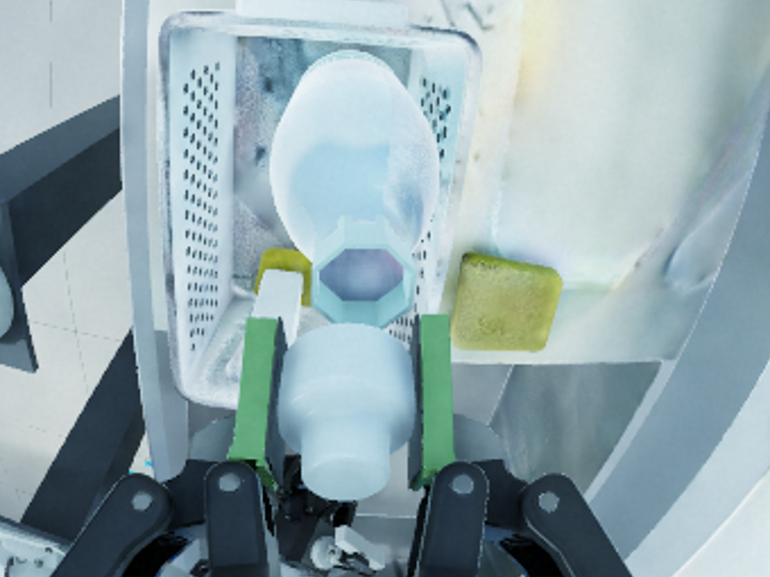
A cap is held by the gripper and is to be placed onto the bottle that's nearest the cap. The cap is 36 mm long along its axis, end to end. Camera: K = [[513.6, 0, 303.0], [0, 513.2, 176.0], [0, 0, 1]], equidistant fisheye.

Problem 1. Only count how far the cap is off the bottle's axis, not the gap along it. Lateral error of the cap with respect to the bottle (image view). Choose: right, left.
Left
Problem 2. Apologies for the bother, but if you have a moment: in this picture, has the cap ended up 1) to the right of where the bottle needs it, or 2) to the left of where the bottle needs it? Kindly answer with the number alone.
2
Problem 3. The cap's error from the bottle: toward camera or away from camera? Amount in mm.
Away from camera, 19 mm.
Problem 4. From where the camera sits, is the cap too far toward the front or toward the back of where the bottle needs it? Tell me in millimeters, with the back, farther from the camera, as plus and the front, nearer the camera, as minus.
+19 mm
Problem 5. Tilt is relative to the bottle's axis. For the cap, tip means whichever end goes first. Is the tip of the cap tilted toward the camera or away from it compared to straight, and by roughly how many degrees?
Toward the camera, 3°
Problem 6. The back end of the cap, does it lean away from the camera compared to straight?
Yes
